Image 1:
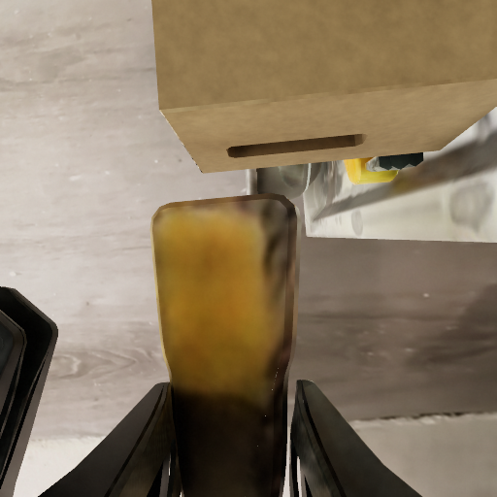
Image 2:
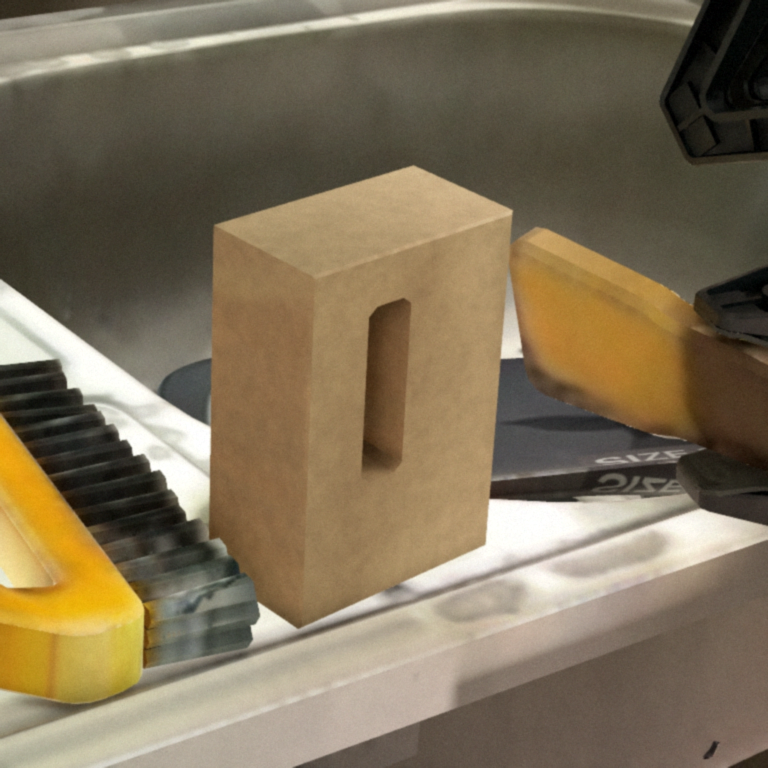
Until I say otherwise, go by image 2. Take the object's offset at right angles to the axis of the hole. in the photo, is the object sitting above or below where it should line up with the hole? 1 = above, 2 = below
1
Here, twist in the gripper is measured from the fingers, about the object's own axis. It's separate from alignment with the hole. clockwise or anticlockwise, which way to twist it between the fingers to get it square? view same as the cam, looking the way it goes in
clockwise
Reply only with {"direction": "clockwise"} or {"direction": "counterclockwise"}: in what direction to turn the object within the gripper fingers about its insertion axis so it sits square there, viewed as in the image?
{"direction": "clockwise"}
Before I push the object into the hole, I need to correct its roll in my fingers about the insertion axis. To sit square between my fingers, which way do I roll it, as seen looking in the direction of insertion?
Clockwise
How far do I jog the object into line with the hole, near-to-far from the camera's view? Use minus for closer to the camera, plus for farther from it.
-5 mm
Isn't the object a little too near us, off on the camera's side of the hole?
No
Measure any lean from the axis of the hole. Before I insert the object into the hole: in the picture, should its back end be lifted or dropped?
Dropped
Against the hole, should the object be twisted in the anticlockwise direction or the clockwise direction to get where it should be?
clockwise
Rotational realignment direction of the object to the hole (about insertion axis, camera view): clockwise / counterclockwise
clockwise
